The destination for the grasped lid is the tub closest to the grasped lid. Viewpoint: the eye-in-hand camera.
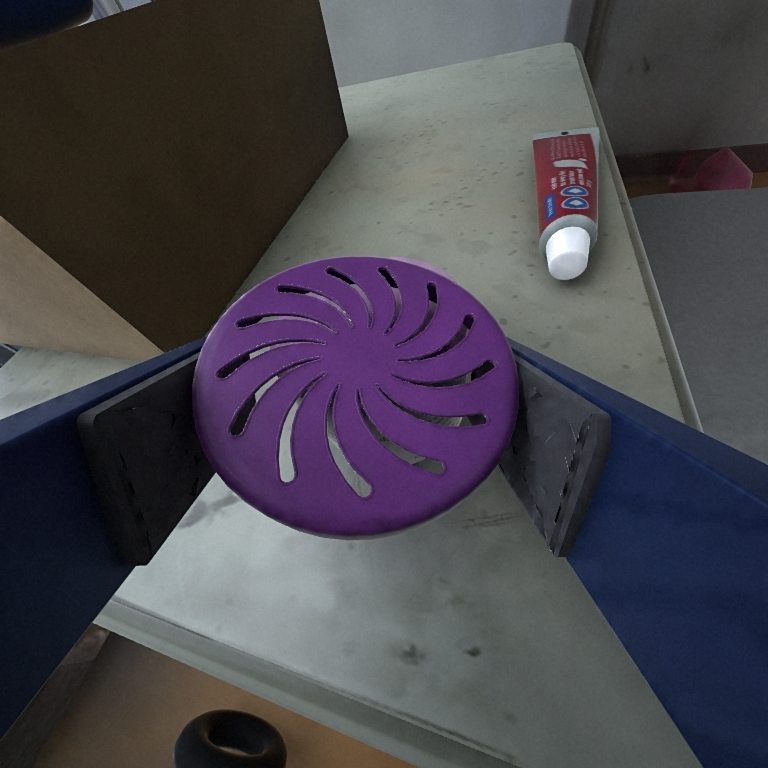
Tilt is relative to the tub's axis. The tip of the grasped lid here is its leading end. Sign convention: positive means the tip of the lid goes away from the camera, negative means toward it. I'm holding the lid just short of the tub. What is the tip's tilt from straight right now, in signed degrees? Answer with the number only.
7
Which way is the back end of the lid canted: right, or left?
It's canted right.
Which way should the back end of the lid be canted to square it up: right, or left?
It should be canted left.
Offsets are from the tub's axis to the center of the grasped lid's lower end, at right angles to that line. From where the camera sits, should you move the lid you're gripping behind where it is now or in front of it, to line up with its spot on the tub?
Behind
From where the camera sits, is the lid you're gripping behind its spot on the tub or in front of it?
In front
